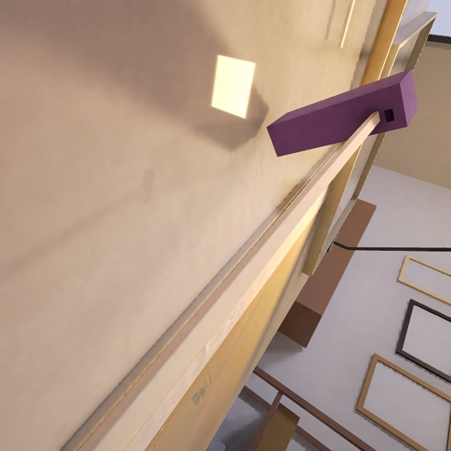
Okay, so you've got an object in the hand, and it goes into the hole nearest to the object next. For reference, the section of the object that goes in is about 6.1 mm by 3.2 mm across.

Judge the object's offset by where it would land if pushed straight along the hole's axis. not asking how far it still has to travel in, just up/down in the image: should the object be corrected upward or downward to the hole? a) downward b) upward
b
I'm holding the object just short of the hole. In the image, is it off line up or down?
down
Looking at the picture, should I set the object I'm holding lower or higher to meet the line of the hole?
higher
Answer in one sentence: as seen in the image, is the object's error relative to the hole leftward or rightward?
Its error is leftward.
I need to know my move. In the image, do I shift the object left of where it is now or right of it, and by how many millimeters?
Right of it, 6 mm
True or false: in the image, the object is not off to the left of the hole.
False
